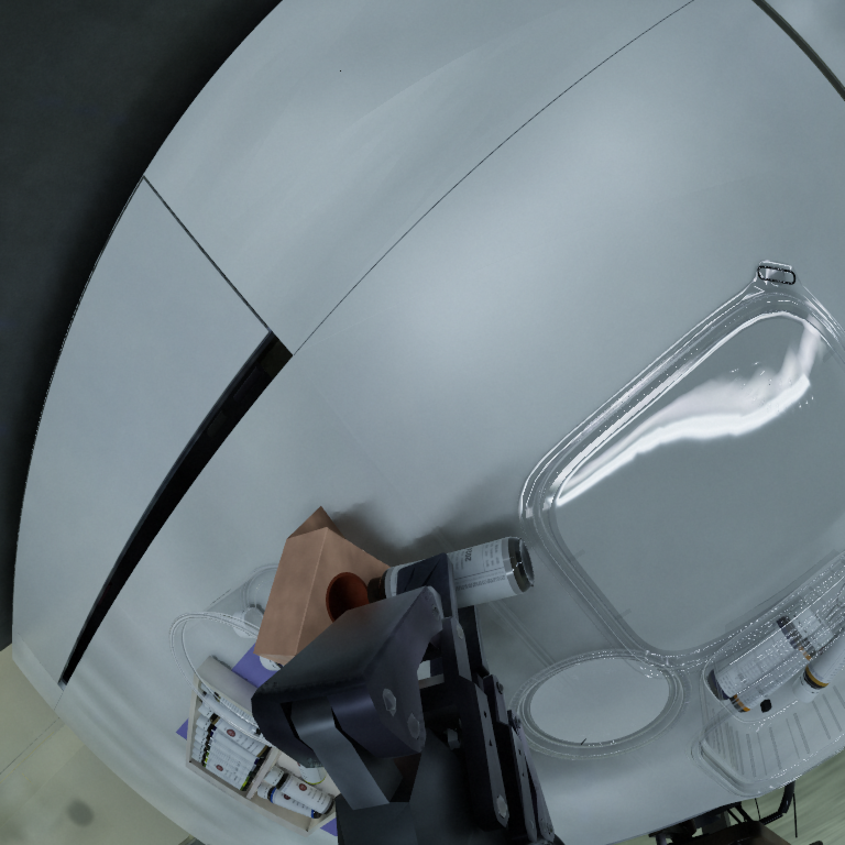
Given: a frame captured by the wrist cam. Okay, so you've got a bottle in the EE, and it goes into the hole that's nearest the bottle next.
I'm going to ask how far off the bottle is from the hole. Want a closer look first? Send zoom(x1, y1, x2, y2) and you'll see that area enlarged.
zoom(270, 490, 560, 780)
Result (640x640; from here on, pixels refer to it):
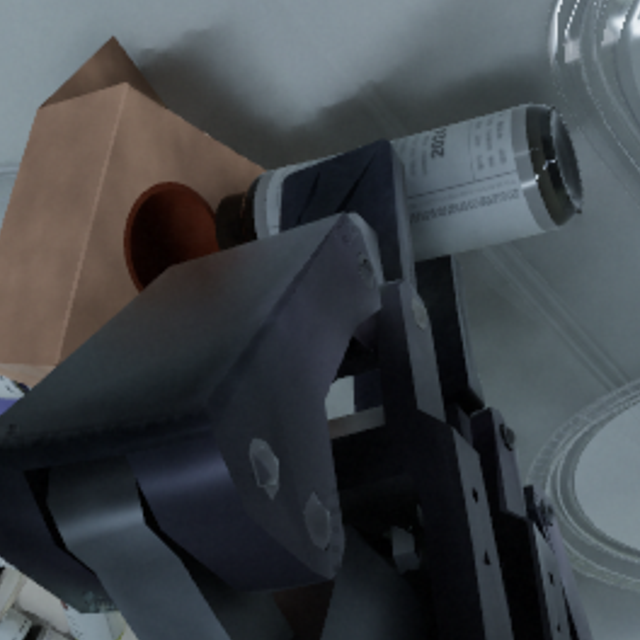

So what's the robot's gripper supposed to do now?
Swing the bottle's rear end 2 degrees toward the bottom of the picture and 13 degrees to the near side, pivoting on its leading end. Shift the bottle 1.0 mm toward the bottom of the picture and 13.4 mm to the near side. Then guide it straight in.
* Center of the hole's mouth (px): (177, 249)
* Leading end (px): (239, 236)
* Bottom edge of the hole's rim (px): (187, 309)
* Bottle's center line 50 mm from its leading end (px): (466, 186)
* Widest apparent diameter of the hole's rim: 122 px
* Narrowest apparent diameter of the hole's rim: 90 px
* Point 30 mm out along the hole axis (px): (290, 233)
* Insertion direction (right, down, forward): [-0.79, 0.35, 0.51]
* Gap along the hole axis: 5.0 mm
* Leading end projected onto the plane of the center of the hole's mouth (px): (222, 238)
